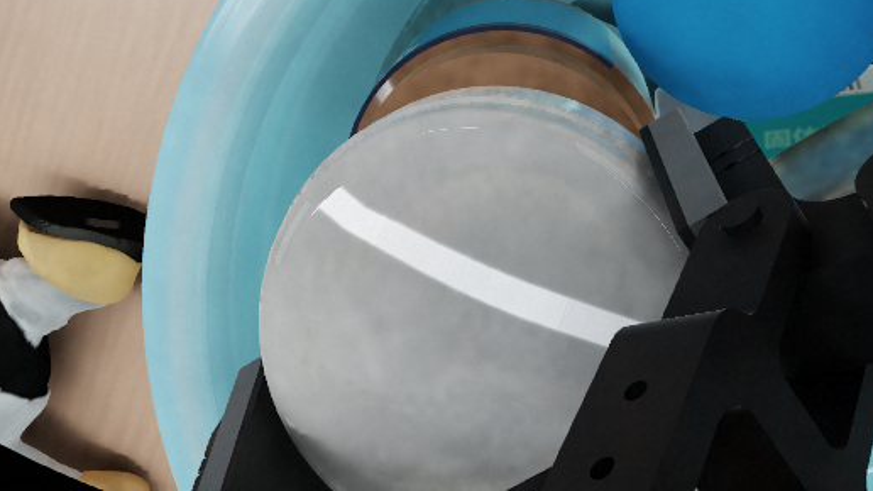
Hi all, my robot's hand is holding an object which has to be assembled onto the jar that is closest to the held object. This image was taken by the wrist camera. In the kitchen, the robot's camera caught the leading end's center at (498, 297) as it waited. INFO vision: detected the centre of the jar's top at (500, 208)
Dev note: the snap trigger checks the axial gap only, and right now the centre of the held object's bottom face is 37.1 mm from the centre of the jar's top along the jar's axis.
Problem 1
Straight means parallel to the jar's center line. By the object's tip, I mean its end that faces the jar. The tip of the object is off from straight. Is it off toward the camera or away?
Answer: away
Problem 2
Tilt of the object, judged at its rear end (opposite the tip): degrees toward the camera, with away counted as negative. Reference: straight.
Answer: 6°
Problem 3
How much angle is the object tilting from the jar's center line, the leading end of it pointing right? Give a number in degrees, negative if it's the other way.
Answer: 5
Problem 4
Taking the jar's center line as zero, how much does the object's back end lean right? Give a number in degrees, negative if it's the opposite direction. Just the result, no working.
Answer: -5
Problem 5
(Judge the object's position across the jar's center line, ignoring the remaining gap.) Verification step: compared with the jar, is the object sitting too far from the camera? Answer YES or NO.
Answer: YES
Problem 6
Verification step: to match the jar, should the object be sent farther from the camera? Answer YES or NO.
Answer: NO
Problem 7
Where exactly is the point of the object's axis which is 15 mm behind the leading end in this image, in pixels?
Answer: (485, 326)
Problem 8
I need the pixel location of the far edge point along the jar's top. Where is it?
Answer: (474, 351)
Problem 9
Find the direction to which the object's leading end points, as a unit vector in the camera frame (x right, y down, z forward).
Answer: [0.17, -0.14, 0.98]
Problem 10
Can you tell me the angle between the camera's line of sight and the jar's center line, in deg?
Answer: 19
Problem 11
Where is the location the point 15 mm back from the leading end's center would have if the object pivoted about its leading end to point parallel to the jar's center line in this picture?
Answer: (491, 336)
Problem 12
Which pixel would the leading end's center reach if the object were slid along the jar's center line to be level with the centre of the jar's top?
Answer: (510, 222)
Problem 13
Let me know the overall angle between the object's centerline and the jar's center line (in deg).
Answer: 7
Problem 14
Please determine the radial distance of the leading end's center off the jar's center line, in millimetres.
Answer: 3.6
